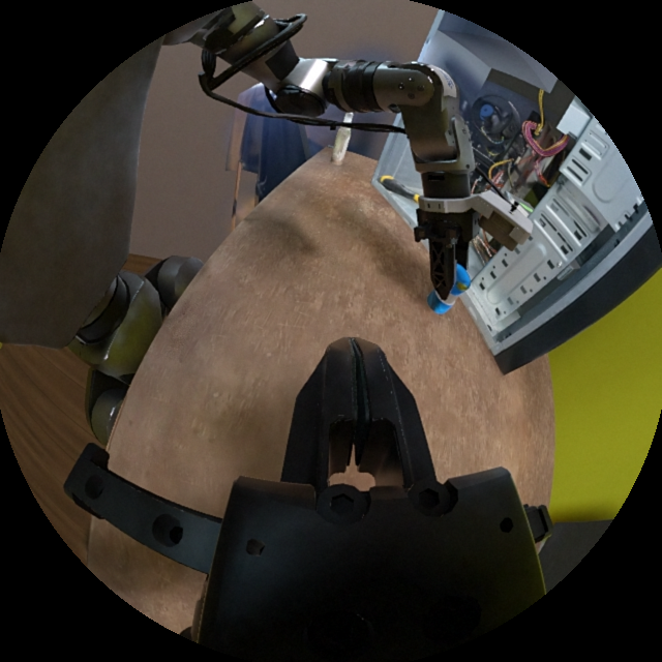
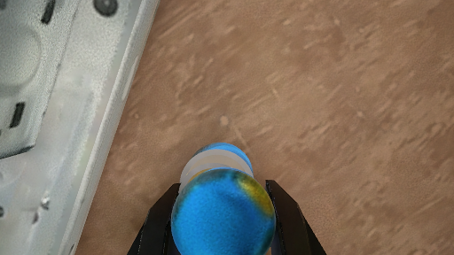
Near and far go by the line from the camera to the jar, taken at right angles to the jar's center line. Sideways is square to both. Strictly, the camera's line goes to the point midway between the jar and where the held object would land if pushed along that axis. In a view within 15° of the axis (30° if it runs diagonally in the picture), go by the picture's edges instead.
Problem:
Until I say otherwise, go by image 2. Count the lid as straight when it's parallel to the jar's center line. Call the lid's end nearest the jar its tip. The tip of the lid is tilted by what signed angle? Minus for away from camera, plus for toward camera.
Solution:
-10°
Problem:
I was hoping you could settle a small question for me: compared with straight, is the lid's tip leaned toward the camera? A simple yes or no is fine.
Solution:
No
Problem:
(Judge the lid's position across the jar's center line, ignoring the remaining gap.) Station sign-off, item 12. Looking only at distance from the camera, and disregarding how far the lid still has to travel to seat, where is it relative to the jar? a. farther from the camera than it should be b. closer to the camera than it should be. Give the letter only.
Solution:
a
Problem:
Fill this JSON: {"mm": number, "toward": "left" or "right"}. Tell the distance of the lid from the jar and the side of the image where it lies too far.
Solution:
{"mm": 4.7, "toward": "right"}
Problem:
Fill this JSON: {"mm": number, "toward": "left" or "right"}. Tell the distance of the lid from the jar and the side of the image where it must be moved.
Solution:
{"mm": 4.7, "toward": "left"}
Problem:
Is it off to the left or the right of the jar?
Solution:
right
